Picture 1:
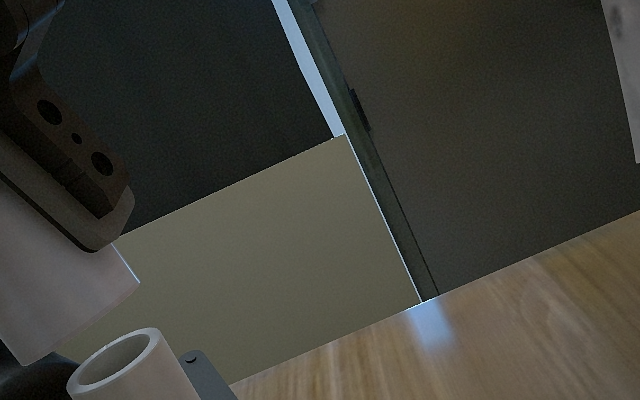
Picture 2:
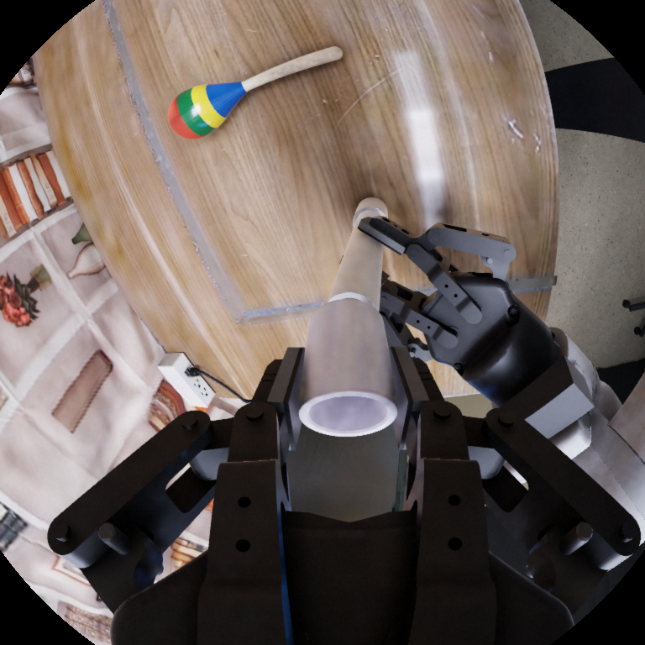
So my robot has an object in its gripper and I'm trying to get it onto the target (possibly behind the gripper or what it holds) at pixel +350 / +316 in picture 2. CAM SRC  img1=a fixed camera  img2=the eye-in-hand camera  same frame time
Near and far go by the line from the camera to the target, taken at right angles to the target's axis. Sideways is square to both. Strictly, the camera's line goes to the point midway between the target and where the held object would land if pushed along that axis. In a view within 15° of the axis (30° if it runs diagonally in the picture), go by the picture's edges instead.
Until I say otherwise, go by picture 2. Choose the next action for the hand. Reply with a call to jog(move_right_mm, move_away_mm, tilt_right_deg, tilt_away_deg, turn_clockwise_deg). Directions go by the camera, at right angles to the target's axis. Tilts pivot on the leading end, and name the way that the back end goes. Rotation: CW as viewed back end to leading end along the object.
jog(0.9, 2.8, -10, -2, 0)
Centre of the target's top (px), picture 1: [113, 357]
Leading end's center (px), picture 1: [84, 322]
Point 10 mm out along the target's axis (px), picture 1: [94, 326]
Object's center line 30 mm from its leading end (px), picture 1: [11, 225]
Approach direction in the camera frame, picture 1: [0.42, 0.87, 0.26]
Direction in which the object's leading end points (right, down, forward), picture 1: [0.55, 0.83, 0.14]
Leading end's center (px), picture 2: [346, 328]
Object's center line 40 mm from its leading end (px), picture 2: [348, 408]
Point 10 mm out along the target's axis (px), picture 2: [347, 329]
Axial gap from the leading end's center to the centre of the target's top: 12.9 mm
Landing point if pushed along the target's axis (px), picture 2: [350, 311]
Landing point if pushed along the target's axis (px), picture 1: [109, 363]
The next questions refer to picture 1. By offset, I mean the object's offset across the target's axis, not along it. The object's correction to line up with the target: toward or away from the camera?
Away
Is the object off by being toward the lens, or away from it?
Toward the lens, 2.4 mm.
